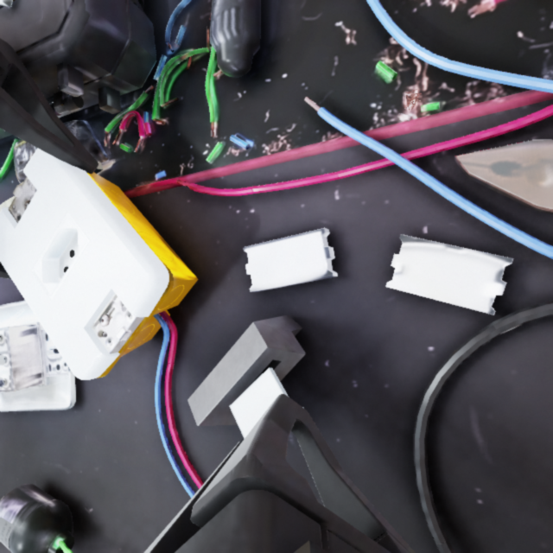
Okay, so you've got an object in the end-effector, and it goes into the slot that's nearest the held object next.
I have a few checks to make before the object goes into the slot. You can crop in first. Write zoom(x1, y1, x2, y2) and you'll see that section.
zoom(180, 320, 310, 450)
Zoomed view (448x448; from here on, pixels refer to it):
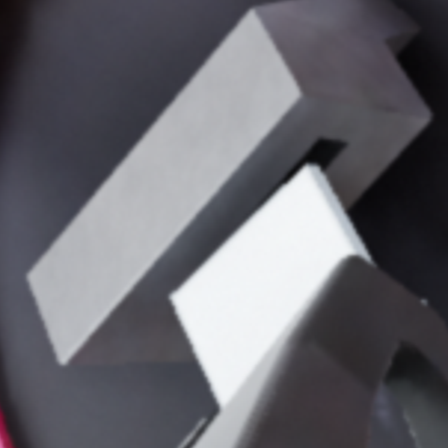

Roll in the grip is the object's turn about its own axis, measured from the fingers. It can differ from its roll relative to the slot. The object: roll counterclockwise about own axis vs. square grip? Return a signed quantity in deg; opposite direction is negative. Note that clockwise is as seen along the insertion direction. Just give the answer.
1

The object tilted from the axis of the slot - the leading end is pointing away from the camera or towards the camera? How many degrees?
towards, 5°

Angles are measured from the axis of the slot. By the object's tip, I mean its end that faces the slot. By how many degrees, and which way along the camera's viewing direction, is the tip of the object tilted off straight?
5° toward the camera

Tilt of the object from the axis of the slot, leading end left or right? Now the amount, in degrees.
0°

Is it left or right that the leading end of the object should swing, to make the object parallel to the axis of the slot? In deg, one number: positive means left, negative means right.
0

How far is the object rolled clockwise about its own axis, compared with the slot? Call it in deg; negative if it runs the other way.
3

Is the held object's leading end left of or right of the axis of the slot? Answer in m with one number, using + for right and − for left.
-0.0035

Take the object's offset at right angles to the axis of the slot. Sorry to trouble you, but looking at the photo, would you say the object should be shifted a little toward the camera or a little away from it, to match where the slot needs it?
away

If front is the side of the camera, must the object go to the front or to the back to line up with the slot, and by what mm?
To the back, 6.6 mm.

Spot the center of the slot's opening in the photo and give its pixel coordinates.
[265, 217]

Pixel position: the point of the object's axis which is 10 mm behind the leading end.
[276, 299]

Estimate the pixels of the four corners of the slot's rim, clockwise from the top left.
[319, 137], [349, 142], [214, 291], [182, 290]

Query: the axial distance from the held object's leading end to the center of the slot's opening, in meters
0.0039 m

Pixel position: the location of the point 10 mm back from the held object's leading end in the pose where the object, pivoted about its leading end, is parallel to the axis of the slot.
[275, 297]

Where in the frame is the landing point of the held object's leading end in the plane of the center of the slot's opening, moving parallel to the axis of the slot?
[230, 208]
